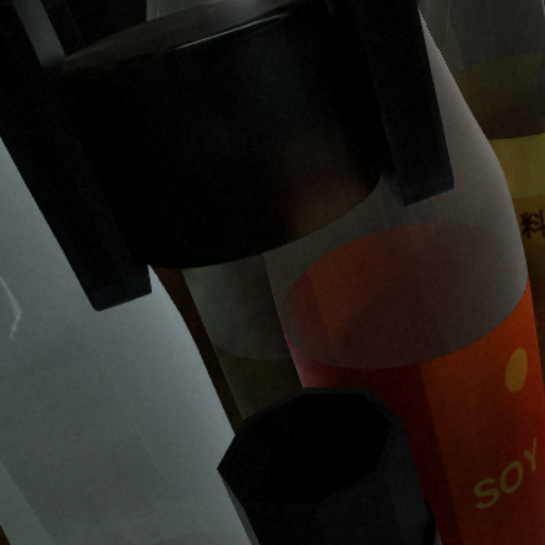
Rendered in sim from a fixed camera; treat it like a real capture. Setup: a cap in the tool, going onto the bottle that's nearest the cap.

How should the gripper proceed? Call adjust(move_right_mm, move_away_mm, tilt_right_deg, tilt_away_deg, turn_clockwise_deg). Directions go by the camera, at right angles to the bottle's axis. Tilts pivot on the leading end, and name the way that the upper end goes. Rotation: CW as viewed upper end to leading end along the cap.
adjust(-4.2, -6.2, 1, -9, 0)
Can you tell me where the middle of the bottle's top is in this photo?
[310, 445]
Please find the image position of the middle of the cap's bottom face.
[259, 211]
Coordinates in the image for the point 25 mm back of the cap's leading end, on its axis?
[188, 20]
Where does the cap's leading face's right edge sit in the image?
[379, 170]
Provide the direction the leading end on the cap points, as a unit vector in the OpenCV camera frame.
[0.24, 0.84, 0.48]
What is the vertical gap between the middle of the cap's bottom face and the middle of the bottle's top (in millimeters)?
35.9 mm
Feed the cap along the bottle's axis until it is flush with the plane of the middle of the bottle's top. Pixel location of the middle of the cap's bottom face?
[327, 411]
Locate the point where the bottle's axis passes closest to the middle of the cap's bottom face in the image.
[235, 241]
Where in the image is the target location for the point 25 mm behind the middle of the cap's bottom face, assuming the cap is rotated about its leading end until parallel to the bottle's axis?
[196, 25]
